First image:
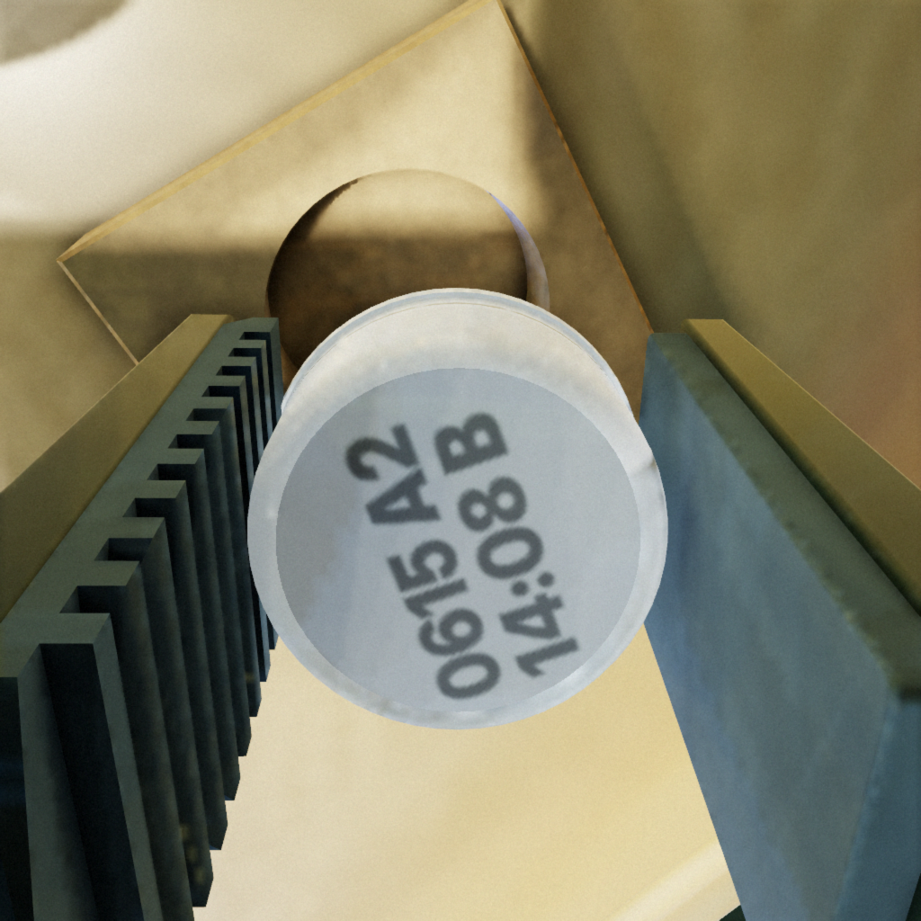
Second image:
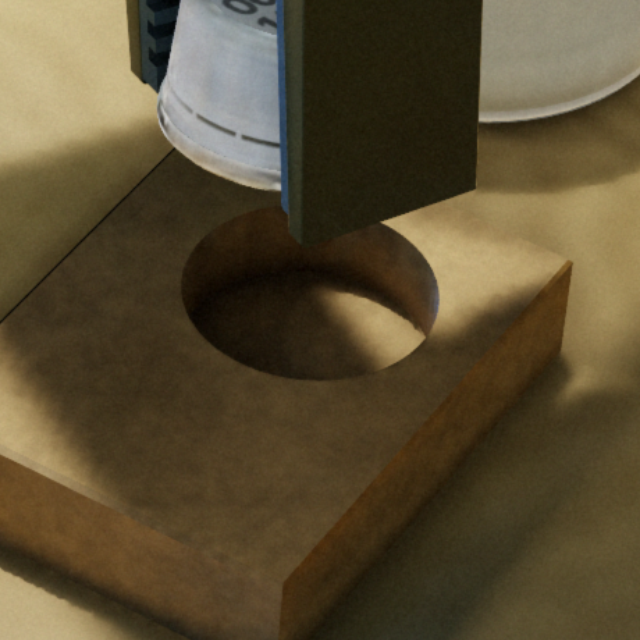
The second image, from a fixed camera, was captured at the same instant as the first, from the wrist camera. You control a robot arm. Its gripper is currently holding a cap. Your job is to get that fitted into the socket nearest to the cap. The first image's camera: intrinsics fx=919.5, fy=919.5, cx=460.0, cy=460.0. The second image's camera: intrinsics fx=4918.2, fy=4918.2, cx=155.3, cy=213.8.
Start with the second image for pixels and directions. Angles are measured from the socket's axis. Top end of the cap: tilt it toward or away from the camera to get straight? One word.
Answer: toward
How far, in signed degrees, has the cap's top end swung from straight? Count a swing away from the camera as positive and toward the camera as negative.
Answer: +11.9°
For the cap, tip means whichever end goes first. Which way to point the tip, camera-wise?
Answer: Away from the camera.
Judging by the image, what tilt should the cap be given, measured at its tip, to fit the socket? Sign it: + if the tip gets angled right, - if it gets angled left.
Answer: 3.1°
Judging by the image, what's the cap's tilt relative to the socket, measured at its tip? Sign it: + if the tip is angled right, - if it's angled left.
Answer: -3.1°
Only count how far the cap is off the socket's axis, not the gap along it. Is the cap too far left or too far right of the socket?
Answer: left
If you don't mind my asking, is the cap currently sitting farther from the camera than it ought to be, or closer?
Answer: closer
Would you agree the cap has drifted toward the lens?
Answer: Yes
